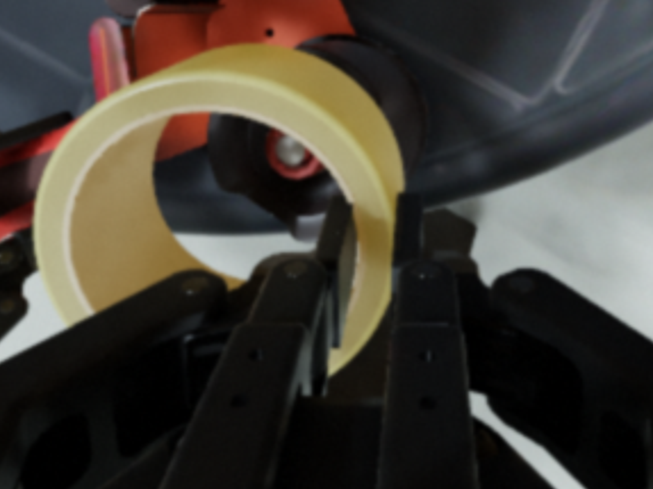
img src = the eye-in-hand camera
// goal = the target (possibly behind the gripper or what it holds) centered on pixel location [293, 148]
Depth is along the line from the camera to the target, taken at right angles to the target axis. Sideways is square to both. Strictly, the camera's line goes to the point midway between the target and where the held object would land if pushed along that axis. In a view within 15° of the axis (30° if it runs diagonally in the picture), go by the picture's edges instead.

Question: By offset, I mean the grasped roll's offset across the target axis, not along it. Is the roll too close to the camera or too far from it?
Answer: Too far
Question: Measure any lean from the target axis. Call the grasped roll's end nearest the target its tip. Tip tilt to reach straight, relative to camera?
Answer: 6.8° toward the camera.
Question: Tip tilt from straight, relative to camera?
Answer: 6.8° away from the camera.
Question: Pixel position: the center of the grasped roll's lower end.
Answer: [263, 182]
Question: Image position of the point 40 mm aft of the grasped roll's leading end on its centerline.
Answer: [225, 235]
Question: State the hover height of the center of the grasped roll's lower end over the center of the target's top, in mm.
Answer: 10.3 mm
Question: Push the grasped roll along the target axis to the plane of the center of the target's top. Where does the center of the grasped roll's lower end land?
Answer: [276, 174]
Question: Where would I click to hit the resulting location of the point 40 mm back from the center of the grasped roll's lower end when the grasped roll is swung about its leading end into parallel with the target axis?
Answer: [198, 220]
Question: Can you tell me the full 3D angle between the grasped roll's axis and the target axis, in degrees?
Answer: 12.7°
